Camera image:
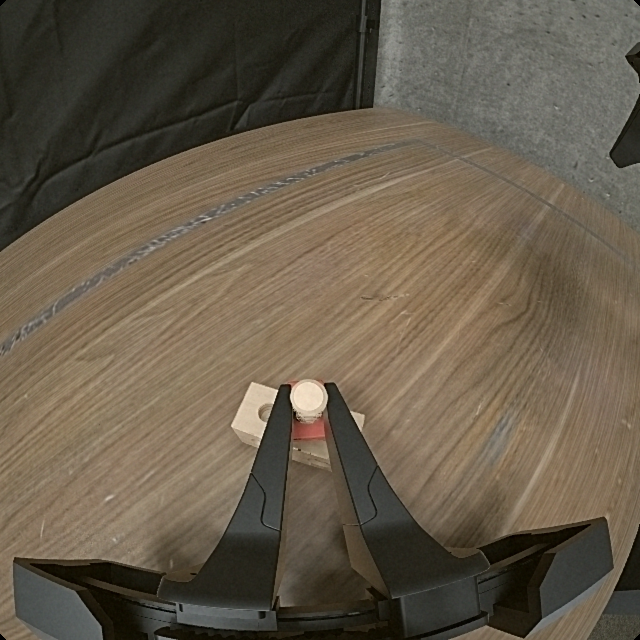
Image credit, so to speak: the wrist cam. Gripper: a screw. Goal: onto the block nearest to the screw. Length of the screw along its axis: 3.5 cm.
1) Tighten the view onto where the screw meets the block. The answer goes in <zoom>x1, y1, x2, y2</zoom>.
<zoom>140, 240, 420, 520</zoom>
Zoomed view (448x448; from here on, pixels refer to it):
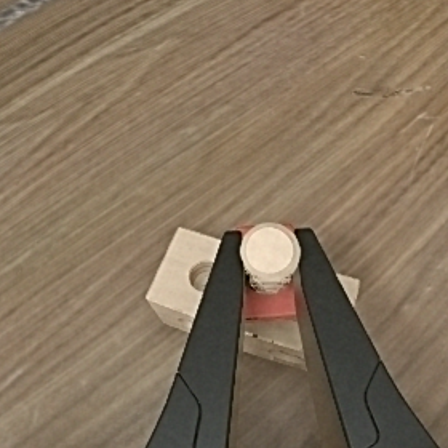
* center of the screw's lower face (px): (266, 278)
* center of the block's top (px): (252, 291)
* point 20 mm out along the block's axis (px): (249, 264)
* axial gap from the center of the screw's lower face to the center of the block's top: 12.8 mm
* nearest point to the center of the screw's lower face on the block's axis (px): (250, 275)
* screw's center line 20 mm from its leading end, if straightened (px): (264, 247)
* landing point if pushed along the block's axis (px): (266, 294)

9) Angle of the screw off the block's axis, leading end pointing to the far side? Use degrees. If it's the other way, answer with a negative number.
11.6

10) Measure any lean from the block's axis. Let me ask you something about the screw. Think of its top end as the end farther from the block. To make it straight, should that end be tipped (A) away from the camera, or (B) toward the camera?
A

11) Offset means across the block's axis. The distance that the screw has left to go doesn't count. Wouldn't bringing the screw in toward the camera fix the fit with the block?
No

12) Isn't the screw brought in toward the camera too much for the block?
Yes
